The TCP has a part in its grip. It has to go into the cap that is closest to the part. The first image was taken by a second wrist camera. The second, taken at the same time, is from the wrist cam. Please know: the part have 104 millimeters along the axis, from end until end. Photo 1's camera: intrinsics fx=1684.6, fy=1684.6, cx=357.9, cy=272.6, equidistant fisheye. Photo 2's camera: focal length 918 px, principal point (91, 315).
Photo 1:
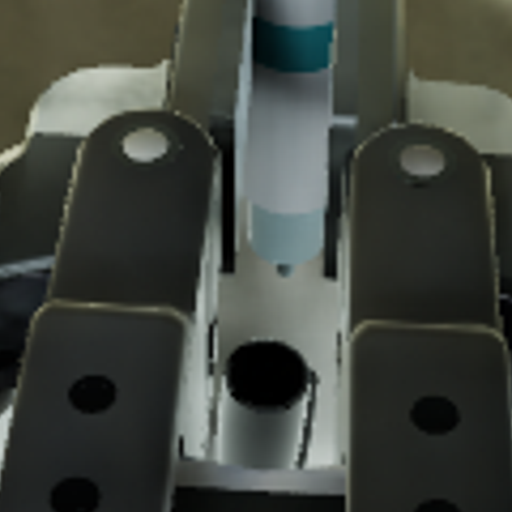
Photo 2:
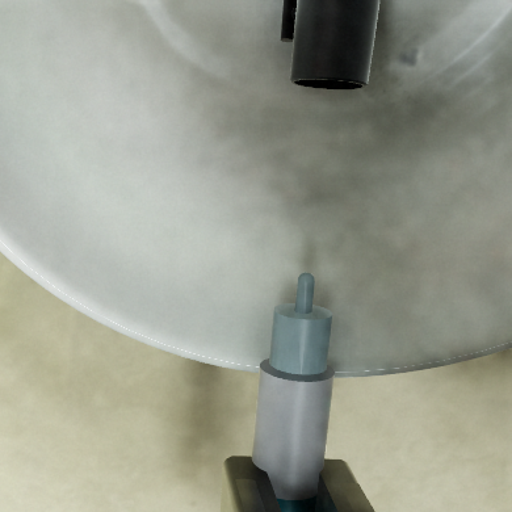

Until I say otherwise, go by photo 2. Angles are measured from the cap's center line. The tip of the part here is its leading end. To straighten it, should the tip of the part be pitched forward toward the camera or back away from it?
The tip should be pitched back away from the camera.
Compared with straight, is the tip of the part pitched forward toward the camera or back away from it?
The tip is pitched forward toward the camera.
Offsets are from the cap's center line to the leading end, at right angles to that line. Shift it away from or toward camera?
Away
